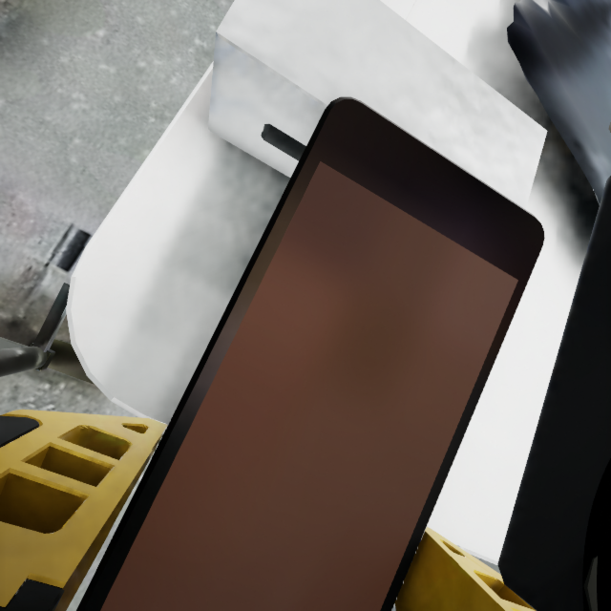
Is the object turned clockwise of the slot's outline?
No.

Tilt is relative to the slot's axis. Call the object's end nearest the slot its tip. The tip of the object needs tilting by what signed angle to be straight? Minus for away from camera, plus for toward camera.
-7°

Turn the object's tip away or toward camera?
away

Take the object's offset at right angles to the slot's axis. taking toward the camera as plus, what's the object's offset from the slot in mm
+27.8 mm

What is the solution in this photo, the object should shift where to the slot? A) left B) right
A

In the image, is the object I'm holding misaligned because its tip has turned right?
Yes

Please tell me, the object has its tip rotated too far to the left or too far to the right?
Too far to the right.
